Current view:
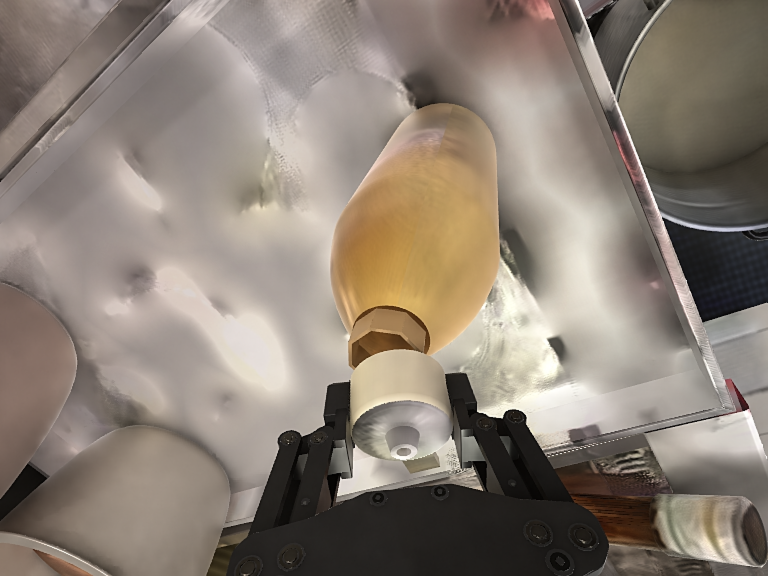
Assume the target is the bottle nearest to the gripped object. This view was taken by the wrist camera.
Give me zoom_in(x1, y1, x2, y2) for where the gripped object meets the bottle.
zoom_in(300, 310, 470, 480)
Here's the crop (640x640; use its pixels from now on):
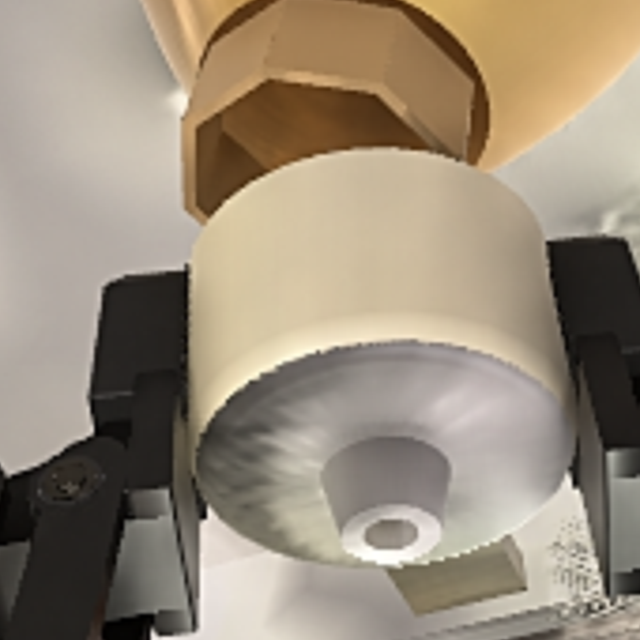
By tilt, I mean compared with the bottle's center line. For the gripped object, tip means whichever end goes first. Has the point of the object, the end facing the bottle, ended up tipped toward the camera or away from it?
Toward the camera
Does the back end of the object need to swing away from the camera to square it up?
No
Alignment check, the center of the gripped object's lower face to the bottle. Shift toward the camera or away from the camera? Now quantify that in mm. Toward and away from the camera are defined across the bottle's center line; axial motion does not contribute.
toward, 4.0 mm
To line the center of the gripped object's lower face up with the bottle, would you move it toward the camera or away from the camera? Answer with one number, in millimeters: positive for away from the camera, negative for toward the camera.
-4.0
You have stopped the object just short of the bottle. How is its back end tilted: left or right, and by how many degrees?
Right, 13°
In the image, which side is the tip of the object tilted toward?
Left
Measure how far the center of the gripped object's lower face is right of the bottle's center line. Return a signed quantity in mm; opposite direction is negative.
7.0
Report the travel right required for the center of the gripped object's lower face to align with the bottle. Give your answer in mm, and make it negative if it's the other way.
-7.0
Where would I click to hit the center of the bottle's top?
(318, 185)
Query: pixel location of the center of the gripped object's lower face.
(367, 267)
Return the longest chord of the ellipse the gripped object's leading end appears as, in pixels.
359 px
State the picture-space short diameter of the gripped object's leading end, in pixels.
243 px
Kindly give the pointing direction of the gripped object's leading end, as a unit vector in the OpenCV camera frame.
[-0.04, -0.60, 0.80]
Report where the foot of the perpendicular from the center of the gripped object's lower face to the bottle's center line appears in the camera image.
(307, 222)
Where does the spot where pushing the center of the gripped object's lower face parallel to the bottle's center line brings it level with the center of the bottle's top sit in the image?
(376, 229)
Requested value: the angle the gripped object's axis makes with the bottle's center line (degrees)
13 deg
